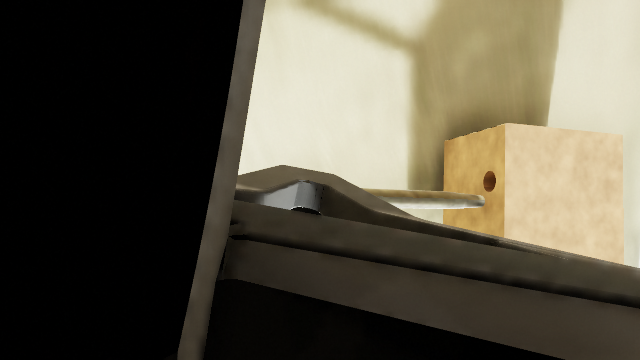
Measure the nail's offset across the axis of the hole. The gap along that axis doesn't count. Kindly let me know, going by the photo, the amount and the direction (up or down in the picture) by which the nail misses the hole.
Down, 5.5 mm
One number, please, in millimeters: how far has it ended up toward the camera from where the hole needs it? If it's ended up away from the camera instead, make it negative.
-2.4 mm
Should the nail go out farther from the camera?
No
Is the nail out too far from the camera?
Yes
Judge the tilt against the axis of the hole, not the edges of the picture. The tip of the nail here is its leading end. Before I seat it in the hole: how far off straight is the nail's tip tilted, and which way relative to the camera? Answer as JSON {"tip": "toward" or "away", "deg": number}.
{"tip": "away", "deg": 10.4}
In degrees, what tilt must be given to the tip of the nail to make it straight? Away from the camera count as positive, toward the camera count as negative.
-10.4°
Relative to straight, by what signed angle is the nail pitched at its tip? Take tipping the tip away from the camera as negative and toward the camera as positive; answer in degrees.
-10.4°
